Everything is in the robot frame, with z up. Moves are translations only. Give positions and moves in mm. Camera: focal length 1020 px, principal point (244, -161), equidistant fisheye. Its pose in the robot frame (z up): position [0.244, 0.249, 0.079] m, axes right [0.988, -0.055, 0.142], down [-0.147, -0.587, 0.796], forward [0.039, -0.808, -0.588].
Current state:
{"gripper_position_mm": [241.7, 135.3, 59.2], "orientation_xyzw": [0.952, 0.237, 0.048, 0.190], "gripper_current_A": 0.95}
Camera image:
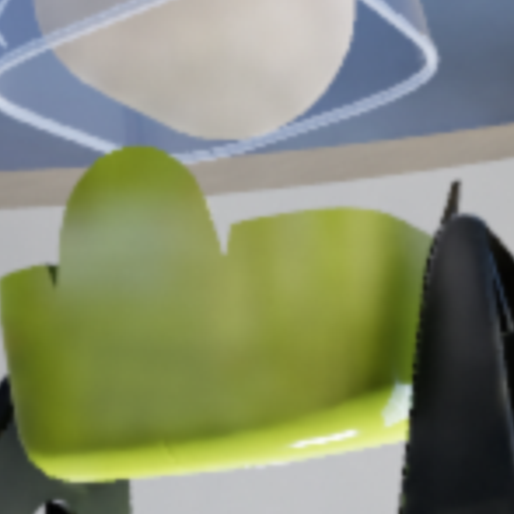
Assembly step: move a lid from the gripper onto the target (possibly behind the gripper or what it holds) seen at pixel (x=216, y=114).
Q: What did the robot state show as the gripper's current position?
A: [241.7, 135.3, 59.2]
